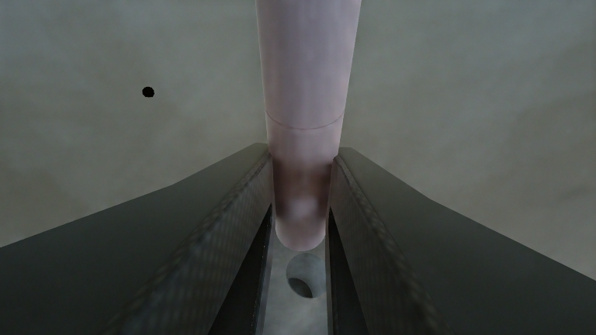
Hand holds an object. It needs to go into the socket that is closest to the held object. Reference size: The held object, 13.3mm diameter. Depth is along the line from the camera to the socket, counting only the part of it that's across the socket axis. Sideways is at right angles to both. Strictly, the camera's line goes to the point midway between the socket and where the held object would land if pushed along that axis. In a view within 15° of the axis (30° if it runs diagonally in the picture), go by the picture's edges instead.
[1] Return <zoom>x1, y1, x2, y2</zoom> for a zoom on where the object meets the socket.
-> <zoom>120, 45, 410, 335</zoom>
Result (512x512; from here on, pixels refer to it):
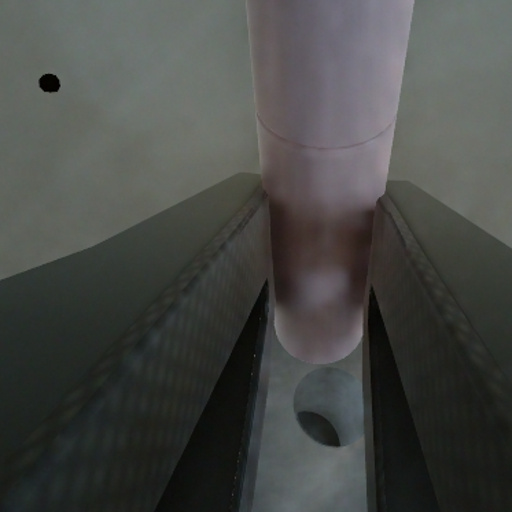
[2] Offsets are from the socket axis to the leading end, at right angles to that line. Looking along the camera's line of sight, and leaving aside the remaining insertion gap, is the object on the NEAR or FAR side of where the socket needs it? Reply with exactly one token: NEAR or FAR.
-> FAR
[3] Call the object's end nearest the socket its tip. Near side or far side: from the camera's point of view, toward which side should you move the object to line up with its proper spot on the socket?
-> Near side
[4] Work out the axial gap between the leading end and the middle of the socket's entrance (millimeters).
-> 19.1
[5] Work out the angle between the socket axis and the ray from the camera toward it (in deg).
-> 25
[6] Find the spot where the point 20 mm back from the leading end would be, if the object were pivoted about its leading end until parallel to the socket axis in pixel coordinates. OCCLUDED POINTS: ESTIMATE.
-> (354, 247)
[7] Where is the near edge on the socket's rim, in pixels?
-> (314, 440)
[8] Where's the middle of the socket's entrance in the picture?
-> (332, 405)
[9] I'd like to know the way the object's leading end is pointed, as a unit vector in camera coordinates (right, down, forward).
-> [-0.01, 0.65, 0.76]
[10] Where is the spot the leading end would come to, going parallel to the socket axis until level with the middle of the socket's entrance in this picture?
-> (295, 376)
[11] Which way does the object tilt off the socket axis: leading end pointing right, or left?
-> Right
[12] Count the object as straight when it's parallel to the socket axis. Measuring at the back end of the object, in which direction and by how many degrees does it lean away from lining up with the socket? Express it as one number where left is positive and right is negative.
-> +11°
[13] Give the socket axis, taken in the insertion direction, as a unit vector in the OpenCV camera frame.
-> [-0.21, 0.62, 0.76]
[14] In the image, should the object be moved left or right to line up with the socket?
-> Right
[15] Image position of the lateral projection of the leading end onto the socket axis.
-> (363, 357)
